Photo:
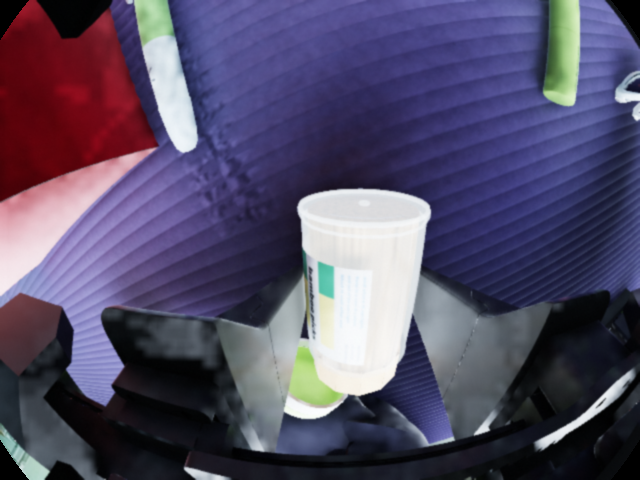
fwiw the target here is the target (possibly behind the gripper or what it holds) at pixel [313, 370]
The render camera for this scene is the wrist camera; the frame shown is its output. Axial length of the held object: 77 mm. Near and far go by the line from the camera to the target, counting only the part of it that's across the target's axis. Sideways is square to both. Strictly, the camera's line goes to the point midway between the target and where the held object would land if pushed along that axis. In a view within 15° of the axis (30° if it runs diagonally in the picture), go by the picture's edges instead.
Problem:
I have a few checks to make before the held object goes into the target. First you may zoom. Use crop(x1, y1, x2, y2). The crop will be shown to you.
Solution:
crop(170, 100, 550, 480)
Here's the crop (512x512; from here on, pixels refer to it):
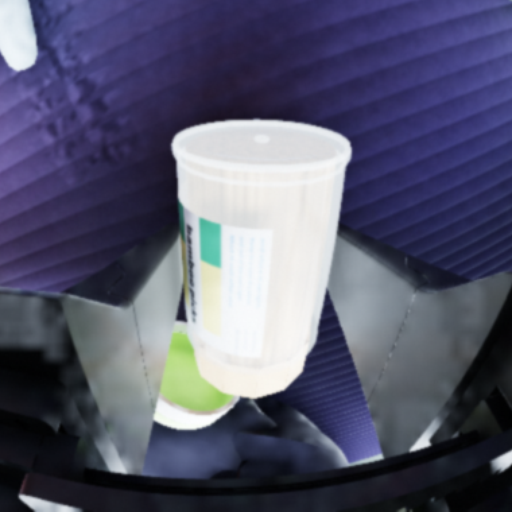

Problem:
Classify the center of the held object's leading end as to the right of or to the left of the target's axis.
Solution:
right

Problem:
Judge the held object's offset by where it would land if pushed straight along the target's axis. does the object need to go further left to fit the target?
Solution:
yes
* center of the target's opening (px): [193, 365]
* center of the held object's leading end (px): [250, 353]
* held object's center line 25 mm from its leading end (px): [254, 301]
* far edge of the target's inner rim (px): [217, 339]
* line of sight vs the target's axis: 41°
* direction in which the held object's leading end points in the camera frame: [0.03, 0.92, 0.38]
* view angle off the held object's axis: 41°
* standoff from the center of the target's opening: 20.5 mm
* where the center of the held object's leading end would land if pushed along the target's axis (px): [223, 381]
